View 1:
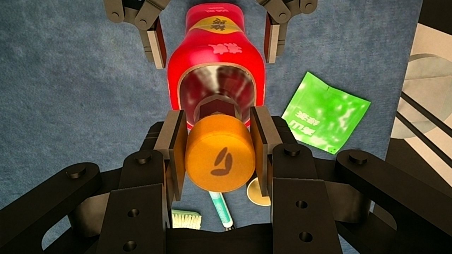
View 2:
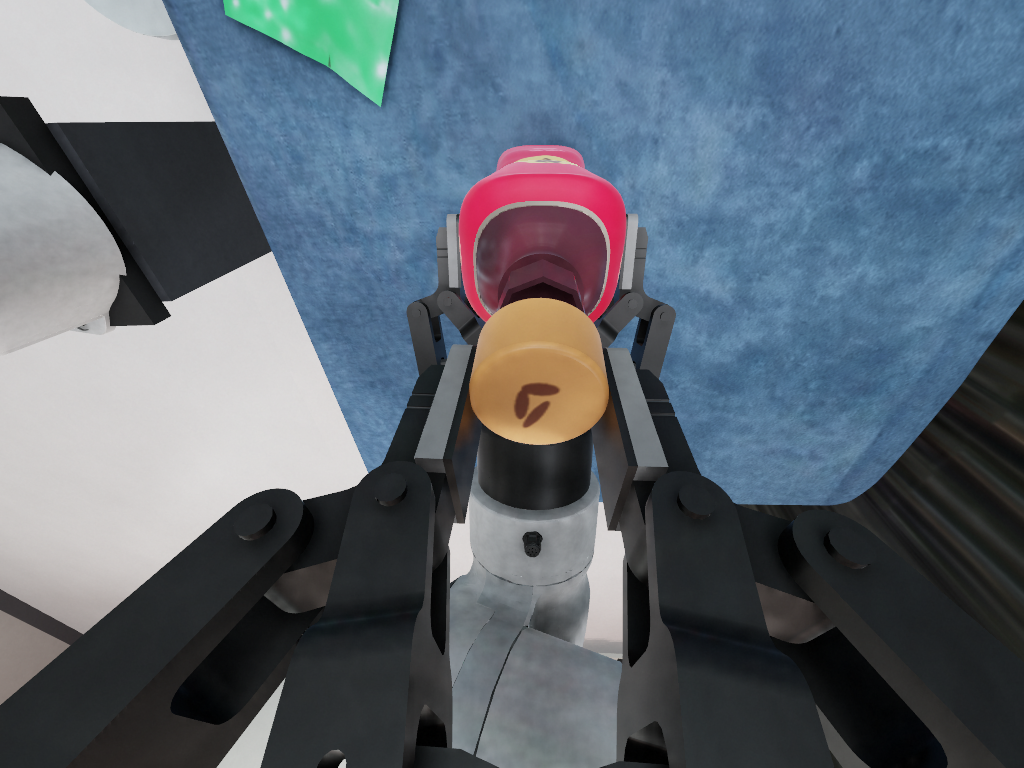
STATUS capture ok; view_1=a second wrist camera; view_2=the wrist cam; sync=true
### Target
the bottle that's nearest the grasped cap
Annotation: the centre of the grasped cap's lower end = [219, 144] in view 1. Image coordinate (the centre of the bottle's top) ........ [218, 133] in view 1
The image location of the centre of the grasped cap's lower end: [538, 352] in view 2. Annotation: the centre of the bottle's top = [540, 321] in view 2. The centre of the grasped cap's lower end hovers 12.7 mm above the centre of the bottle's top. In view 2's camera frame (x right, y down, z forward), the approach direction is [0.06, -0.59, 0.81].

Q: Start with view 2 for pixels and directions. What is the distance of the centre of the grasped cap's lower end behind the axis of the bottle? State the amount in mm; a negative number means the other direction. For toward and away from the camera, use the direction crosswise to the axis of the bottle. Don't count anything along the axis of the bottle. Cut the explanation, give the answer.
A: 2.1
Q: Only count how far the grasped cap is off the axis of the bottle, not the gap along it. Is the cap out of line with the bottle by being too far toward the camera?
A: No
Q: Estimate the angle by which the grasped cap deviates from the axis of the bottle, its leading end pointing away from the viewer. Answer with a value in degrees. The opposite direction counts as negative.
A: -5.7
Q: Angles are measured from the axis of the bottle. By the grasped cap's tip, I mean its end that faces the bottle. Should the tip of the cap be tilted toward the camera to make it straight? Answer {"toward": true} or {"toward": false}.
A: {"toward": false}
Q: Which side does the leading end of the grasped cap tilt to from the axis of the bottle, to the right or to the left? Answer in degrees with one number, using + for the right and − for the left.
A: 0.8
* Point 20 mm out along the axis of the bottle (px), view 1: [218, 157]
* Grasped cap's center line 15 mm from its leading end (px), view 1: [220, 161]
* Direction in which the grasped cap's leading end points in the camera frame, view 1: [-0.04, -0.43, 0.90]
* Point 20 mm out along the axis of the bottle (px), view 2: [541, 361]
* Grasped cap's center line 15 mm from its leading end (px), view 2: [537, 393]
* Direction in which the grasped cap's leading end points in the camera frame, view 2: [0.07, -0.67, 0.74]
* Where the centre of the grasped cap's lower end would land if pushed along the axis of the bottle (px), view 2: [538, 328]
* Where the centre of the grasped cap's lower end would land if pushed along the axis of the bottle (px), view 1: [219, 129]
